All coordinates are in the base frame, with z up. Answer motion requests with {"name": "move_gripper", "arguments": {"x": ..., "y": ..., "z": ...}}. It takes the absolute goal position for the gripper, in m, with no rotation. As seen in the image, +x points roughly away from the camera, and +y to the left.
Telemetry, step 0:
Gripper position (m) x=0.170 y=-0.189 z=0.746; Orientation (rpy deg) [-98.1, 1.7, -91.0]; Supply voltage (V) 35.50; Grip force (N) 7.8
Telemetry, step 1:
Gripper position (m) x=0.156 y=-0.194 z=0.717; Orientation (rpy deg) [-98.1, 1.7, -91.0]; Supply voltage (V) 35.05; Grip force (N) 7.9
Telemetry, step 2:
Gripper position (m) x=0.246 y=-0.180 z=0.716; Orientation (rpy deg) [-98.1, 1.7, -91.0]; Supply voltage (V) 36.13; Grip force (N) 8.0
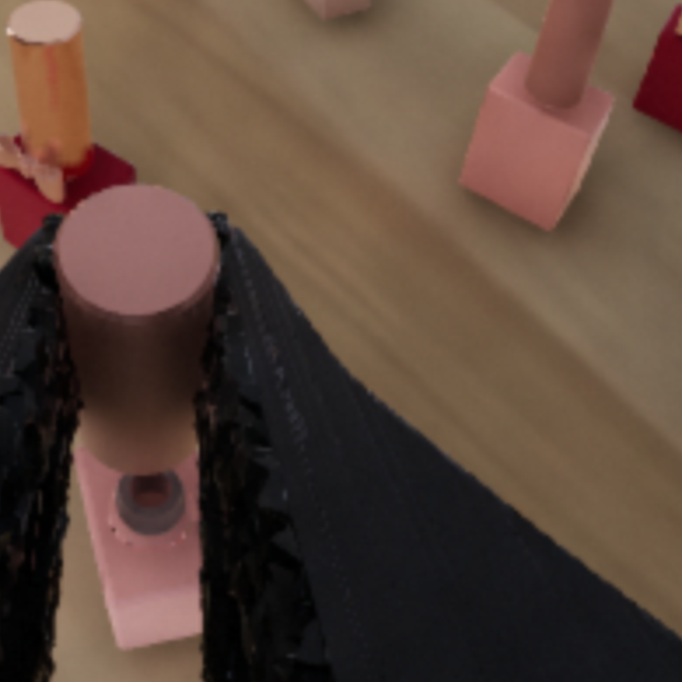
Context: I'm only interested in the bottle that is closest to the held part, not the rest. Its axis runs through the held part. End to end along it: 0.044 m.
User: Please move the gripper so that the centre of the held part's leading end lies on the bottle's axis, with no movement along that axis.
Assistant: {"name": "move_gripper", "arguments": {"x": 0.246, "y": -0.181, "z": 0.716}}
